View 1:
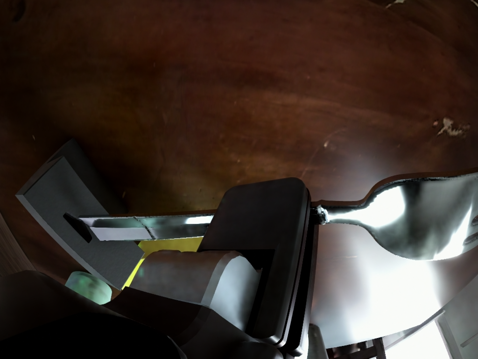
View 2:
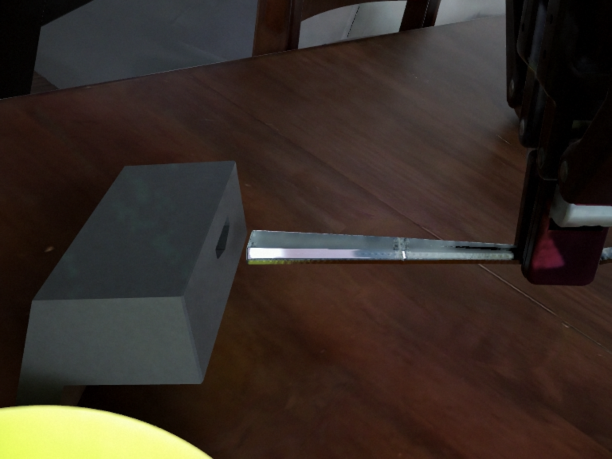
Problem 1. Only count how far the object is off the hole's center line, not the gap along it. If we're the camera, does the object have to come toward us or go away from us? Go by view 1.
toward us
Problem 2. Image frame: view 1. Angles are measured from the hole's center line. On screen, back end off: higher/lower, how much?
Higher, 6°
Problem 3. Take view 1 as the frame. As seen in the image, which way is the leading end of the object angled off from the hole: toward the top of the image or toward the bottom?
bottom
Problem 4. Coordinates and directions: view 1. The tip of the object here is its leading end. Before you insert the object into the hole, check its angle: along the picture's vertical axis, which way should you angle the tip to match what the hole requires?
Up
